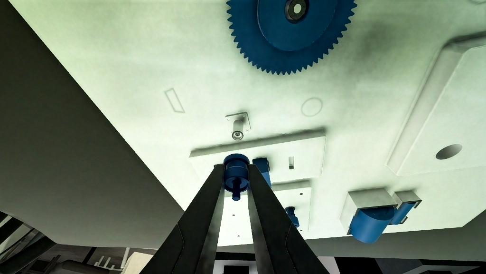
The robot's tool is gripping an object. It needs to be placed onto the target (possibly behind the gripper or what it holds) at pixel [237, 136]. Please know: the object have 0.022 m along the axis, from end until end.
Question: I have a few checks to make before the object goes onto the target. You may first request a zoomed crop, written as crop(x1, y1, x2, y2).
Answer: crop(180, 100, 310, 230)
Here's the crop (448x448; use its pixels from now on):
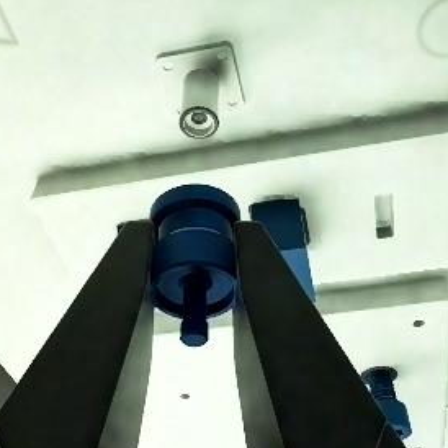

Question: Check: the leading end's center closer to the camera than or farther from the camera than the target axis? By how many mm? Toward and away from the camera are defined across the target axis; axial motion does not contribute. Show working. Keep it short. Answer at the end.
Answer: Leading end at (195, 214), target at (198, 124)
Gap along the axis ≈ 29.0 mm
Pushed straight on, it lands at (200, 111)
Its miss has a component of 13.2 px closer to the camera
Scale that way ≈ 3.91 px/mm
Offset = 13.2 / 3.91 = 3.4 mm
=> Closer, 3.4 mm

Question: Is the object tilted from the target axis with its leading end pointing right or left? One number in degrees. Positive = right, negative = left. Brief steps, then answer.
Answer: Leading end at (195, 214)
20 mm back along its center line: (193, 324)
If it were straight, that would be at (189, 323)
The difference has a component of 3.7 px right
At about 7.49 px/mm, that's 3.7 / 7.49 = 0.5 mm
Its tail end leans asin(0.5 / 20) = 1° that way, so its leading end points left
=> -1

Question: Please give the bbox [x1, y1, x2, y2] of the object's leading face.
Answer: [149, 181, 240, 244]

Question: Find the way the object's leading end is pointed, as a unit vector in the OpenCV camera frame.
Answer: [-0.02, -0.61, 0.79]

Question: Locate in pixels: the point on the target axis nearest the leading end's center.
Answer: (193, 228)

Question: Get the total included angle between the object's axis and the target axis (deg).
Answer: 1°
